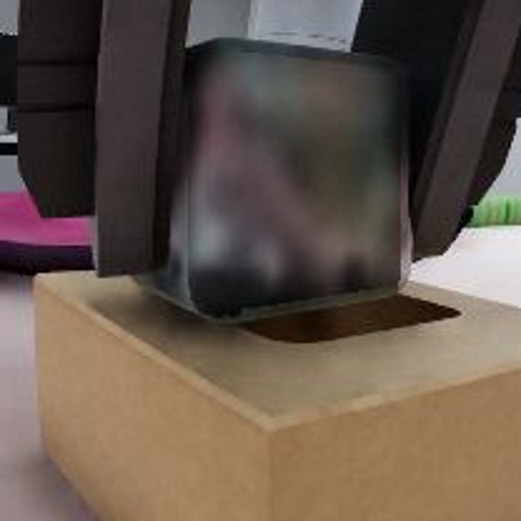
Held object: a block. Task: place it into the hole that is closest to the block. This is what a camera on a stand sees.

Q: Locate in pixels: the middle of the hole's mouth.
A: (308,300)
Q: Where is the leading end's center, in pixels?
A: (262,292)
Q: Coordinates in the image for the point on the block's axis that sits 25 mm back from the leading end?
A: (265,60)
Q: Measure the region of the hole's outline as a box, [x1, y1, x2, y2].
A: [142, 272, 485, 347]
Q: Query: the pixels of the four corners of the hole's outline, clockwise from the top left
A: (142,283), (322,272), (485,316), (285,347)
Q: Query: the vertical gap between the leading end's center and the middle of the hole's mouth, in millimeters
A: 1 mm
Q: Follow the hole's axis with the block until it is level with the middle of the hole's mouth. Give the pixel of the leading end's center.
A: (262,304)
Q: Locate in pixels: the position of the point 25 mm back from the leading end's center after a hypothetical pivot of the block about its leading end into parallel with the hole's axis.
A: (281,60)
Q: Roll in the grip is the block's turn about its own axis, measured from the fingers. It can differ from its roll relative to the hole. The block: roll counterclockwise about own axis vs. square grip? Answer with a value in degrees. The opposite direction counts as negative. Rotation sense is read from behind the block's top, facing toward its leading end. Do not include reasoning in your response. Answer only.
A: +11
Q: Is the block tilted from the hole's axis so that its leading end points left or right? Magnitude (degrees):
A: right, 4°
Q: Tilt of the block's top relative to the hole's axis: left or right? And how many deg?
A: left, 4°
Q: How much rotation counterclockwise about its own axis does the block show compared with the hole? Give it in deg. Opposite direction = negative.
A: -5
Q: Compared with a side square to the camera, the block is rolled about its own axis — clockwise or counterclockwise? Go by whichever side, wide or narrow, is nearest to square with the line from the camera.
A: counterclockwise
